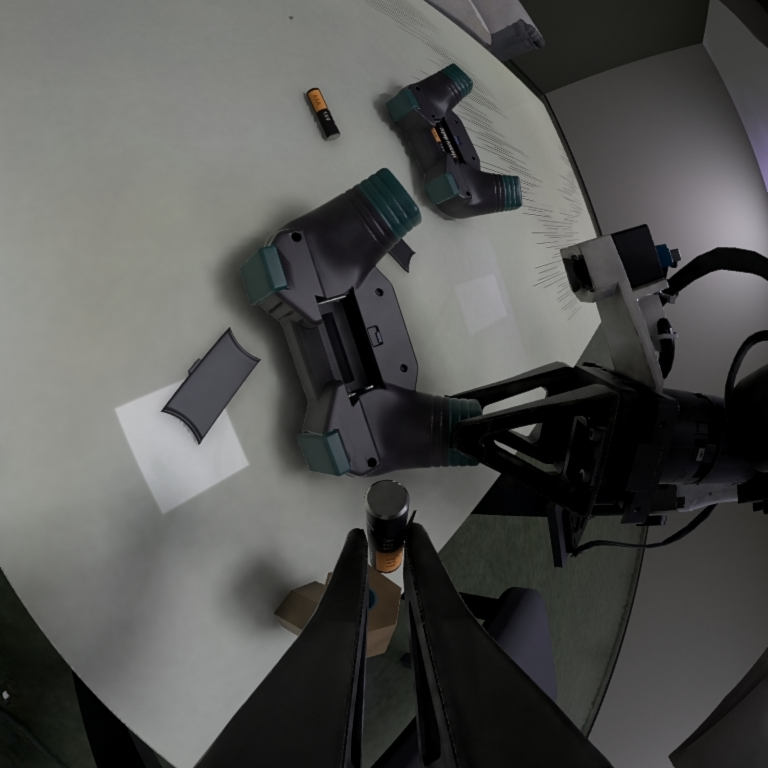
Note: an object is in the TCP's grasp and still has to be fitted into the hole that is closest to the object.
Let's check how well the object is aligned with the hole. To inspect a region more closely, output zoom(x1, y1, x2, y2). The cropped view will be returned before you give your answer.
zoom(290, 450, 540, 700)
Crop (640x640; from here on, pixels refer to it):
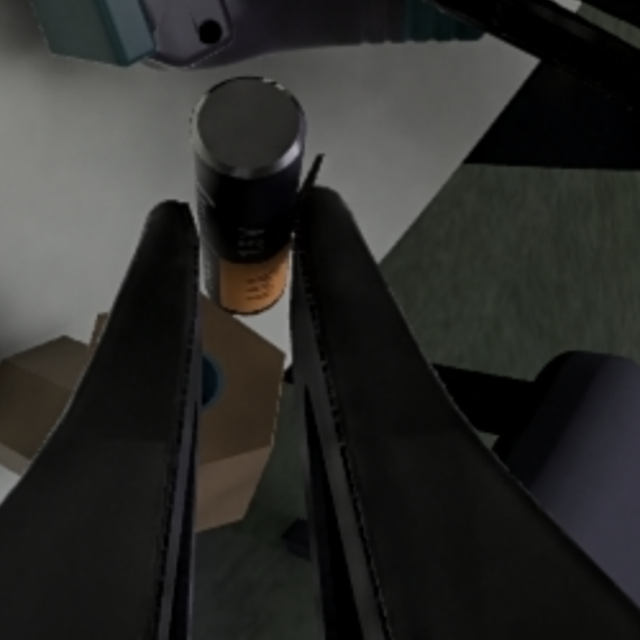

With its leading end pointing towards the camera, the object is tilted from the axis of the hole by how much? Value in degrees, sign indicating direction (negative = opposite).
-18

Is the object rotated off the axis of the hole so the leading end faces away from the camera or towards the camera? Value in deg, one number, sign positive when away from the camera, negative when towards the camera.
18

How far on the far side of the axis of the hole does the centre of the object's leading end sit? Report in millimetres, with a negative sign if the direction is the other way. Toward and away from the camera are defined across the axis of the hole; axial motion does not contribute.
-1.4

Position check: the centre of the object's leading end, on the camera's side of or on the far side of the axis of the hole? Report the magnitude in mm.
Camera's side, 1.4 mm

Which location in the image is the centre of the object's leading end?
(245, 281)

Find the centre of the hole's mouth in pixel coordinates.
(181, 379)

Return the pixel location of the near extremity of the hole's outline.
(174, 409)

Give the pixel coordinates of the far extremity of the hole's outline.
(189, 350)

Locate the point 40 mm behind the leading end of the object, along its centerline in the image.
(248, 144)

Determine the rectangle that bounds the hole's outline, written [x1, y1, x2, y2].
[145, 349, 218, 410]

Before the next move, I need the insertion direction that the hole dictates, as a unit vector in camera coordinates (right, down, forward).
[-0.14, 0.86, 0.49]

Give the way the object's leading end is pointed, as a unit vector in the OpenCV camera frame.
[0.00, 0.69, 0.72]

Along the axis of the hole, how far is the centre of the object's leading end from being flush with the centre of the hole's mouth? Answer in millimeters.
31.0 mm

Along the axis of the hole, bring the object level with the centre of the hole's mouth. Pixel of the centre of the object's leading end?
(214, 395)
